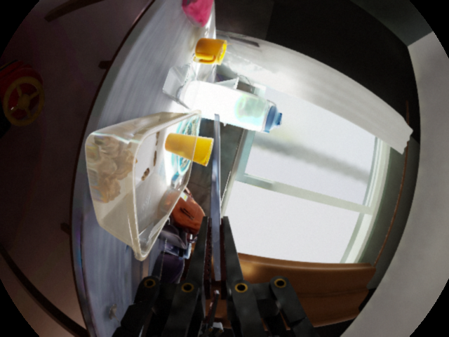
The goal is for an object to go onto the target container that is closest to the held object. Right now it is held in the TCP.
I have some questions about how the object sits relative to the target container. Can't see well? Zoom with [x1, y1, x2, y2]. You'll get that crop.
[30, 30, 300, 300]
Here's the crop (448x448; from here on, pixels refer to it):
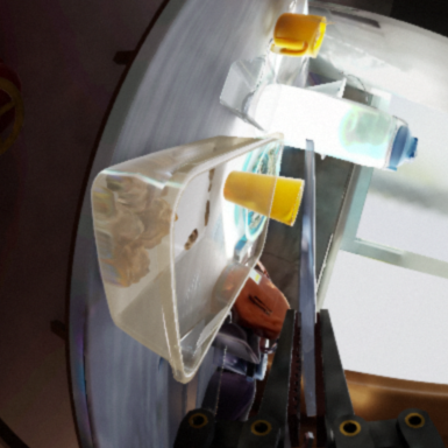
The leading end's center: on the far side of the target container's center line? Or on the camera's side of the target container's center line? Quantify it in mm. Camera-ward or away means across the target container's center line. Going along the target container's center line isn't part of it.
Hard to tell from this view: probably between 8.0 mm to the camera's side and 11.0 mm to the far side. A closer look or another angle would help.
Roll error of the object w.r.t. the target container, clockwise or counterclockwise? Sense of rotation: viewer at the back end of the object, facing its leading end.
counterclockwise
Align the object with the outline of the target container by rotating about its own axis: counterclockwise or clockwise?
clockwise
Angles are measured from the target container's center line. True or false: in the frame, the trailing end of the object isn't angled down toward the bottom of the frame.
True
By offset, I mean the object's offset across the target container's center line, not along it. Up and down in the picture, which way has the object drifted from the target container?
Down
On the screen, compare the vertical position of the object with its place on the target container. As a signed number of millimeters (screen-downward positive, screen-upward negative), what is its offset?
+13.2 mm
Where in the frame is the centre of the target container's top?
(240, 234)
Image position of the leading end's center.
(304, 266)
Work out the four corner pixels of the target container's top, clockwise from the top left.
(168, 175), (287, 131), (263, 252), (184, 396)
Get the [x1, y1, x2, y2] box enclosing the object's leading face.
[297, 153, 307, 413]
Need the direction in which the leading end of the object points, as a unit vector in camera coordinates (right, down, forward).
[-1.00, 0.01, -0.04]
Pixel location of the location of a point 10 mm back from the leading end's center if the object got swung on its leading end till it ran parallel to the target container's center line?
(314, 269)
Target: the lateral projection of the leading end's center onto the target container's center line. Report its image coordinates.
(308, 253)
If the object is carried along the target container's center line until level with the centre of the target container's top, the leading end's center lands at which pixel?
(237, 247)
